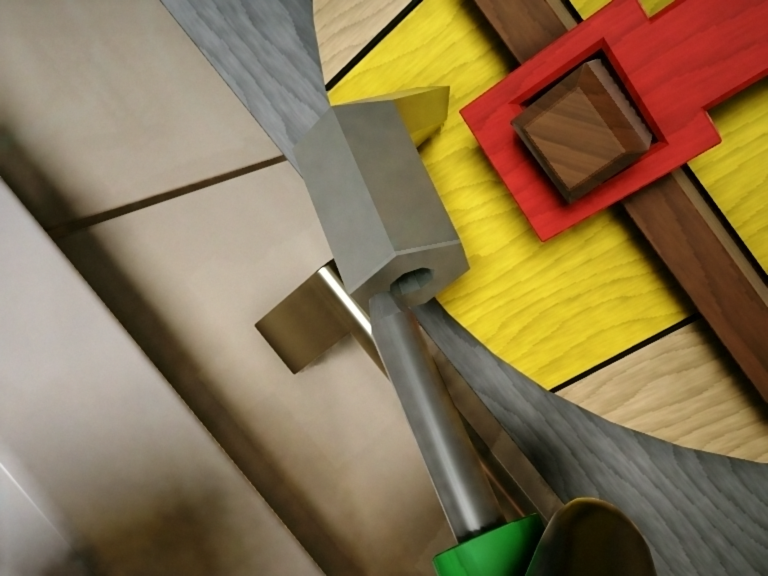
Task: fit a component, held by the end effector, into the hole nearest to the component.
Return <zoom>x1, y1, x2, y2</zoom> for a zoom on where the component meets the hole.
<zoom>230, 180, 510, 460</zoom>
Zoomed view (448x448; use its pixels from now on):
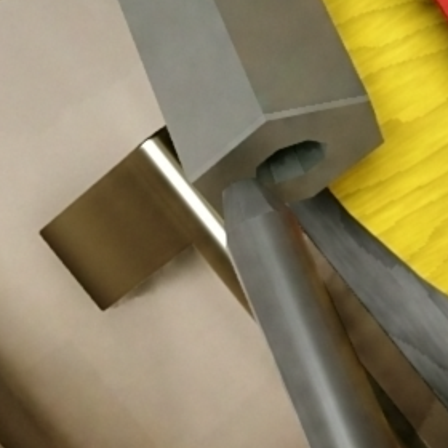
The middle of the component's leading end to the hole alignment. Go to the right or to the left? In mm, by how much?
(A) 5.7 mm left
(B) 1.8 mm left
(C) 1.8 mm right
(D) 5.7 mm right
D
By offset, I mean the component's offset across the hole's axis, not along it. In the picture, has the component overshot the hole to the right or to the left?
It has overshot to the left.
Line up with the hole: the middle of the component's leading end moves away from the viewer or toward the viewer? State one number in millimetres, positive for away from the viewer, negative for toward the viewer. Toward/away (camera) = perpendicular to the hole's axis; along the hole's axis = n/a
3.9
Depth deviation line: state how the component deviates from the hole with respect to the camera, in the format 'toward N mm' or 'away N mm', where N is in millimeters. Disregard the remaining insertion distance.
toward 3.9 mm
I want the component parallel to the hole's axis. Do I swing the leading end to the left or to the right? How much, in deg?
1° right
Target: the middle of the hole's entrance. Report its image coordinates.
(291, 162)
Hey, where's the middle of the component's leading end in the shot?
(240, 186)
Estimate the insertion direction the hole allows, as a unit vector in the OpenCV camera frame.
[-0.35, -0.84, 0.41]
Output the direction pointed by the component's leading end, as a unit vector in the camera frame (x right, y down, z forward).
[-0.36, -0.84, 0.41]
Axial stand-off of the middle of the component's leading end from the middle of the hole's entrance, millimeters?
1.9 mm
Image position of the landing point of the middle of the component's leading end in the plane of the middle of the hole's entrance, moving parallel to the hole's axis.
(233, 169)
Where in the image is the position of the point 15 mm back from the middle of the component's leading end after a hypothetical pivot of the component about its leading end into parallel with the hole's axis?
(296, 322)
